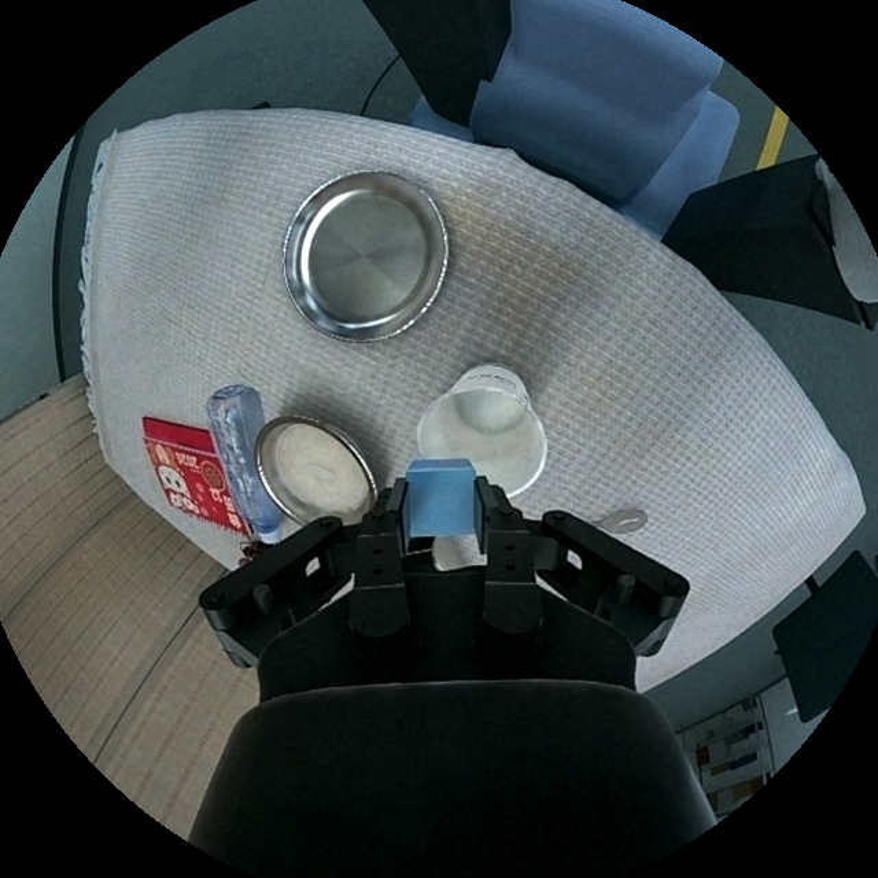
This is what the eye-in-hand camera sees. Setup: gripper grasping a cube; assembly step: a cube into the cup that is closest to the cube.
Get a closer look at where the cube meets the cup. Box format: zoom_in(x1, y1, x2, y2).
zoom_in(280, 320, 580, 620)
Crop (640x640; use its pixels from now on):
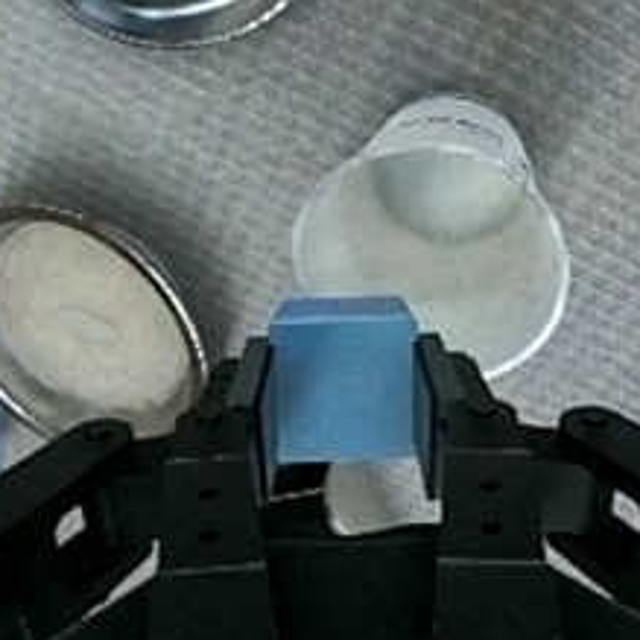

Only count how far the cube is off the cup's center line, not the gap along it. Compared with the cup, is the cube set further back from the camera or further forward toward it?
Further back

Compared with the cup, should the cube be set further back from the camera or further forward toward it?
Further forward
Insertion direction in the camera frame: [0.20, -0.46, 0.87]
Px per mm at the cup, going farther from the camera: 3.2
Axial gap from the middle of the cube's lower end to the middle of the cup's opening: 14 mm
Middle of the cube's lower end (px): (343, 355)

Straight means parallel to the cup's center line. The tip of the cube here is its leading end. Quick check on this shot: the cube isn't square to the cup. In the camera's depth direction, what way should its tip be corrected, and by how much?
Toward the camera, 25.5°

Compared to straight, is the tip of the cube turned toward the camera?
No
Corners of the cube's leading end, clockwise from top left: (280, 298), (401, 294), (404, 409), (286, 413)
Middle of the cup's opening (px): (427, 275)

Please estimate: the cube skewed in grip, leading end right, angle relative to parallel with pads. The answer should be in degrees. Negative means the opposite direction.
0.0

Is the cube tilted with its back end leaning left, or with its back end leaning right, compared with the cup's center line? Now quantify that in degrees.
Right, 6.3 degrees

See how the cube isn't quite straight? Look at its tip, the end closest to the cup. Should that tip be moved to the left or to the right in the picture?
Right
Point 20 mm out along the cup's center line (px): (420, 314)
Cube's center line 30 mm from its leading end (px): (344, 383)

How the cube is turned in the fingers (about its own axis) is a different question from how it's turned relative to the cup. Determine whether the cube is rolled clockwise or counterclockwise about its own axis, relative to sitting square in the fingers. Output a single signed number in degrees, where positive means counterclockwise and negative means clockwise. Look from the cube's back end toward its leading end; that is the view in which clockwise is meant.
0.5
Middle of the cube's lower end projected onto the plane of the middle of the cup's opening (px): (353, 326)
